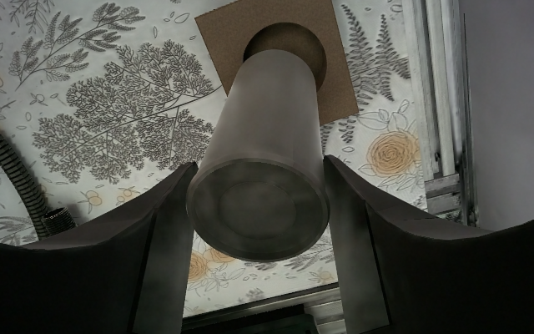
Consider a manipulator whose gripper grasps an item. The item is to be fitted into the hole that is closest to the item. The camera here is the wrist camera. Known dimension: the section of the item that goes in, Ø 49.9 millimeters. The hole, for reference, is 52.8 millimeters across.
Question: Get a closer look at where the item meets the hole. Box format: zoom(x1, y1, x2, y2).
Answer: zoom(150, 0, 440, 290)
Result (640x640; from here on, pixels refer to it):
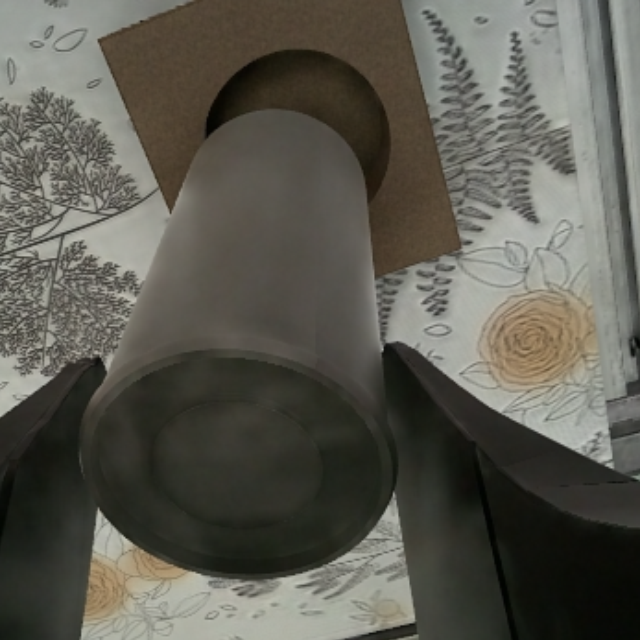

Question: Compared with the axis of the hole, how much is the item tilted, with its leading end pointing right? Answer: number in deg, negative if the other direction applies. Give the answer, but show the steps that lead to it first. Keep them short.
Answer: Leading end at [275, 197]
50 mm back along its center line: [263, 285]
If it were straight, that would be at [282, 256]
The difference has a component of 18.7 px left
At about 4.46 px/mm, that's 18.7 / 4.46 = 4.2 mm
Its tail end leans asin(4.2 / 50) = 5° that way, so its leading end points right
Final answer: +5

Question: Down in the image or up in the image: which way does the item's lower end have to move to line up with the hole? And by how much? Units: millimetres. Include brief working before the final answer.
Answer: Leading end at [275, 197], hole at [296, 150]
Gap along the axis ≈ 6.9 mm
Pushed straight in, it lands at [275, 191]
Its miss has a component of 40.6 px down in the image
Scale that way ≈ 3.54 px/mm
Offset = 40.6 / 3.54 = 11.5 mm
Final answer: Up, 11.5 mm

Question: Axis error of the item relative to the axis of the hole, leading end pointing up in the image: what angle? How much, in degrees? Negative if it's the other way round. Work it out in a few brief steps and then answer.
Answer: Leading end at [275, 197]
50 mm back along its center line: [263, 285]
If it were straight, that would be at [282, 256]
The difference has a component of 29.5 px down in the image
At about 4.21 px/mm, that's 29.5 / 4.21 = 7.0 mm
Its tail end leans asin(7.0 / 50) = 8° that way, so its leading end points up in the image
Final answer: +8

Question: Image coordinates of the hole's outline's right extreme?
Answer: [390, 150]

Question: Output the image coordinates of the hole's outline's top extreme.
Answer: [298, 48]

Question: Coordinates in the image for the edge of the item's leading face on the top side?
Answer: [275, 107]

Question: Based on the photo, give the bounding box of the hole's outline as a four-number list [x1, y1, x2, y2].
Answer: [202, 49, 390, 240]

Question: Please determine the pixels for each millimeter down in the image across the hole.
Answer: 3.6

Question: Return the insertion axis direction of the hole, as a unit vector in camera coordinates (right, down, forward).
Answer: [-0.01, -0.46, 0.89]

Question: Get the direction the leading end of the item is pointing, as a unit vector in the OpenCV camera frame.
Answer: [0.08, -0.58, 0.81]

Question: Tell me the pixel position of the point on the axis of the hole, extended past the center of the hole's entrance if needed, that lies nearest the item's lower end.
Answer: [297, 155]
